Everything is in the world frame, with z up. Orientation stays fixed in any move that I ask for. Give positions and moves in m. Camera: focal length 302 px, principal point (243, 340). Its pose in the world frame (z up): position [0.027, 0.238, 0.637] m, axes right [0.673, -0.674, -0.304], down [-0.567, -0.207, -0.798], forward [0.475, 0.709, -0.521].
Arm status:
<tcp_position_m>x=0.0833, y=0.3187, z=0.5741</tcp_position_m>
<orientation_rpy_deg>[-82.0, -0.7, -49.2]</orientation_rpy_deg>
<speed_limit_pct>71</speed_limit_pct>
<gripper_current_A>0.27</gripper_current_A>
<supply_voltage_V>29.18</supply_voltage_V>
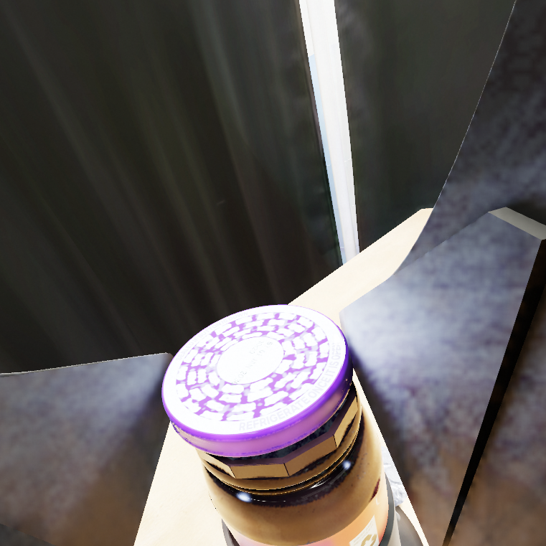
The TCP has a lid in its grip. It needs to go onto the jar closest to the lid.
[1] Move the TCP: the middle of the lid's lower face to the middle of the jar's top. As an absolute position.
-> x=0.0814, y=0.3137, z=0.5701
